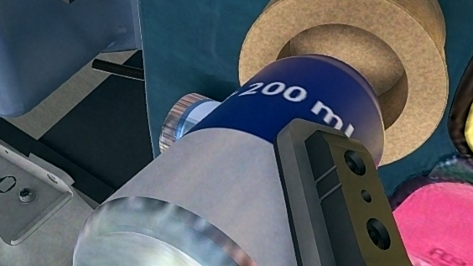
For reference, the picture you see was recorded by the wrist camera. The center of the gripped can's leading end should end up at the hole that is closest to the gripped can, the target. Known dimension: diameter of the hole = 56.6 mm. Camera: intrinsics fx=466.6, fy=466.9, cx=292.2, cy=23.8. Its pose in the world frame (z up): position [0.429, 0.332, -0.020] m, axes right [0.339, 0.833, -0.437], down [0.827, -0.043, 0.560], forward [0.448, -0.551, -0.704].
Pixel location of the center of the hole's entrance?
[338, 85]

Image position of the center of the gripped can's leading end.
[320, 112]

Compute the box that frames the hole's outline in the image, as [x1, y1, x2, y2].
[272, 24, 407, 141]

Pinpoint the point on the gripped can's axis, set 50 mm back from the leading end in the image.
[266, 186]

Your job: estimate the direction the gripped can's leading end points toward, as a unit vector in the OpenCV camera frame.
[0.38, -0.28, 0.88]

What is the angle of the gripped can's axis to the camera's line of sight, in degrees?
34 deg

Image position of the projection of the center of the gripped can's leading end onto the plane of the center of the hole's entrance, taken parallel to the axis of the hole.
[326, 93]

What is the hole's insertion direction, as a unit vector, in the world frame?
[0.14, -0.29, -0.95]

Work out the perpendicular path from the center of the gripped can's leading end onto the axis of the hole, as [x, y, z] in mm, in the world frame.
[-2.3, 5.7, -2.1]

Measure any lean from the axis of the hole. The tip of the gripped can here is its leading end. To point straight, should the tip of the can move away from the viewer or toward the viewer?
toward

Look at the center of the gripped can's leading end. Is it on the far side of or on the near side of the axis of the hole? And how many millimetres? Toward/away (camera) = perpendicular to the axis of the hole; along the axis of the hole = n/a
far side, 5.0 mm

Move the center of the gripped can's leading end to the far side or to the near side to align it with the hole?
near side

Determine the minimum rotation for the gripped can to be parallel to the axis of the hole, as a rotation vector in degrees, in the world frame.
[-7, 8, -4]

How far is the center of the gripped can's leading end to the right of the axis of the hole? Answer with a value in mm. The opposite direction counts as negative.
-4.1

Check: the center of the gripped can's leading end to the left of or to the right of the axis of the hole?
left

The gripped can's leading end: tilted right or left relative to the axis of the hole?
right

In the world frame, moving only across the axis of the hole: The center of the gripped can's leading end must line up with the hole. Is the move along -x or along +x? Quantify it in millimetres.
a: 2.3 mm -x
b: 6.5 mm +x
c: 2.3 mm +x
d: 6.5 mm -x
a
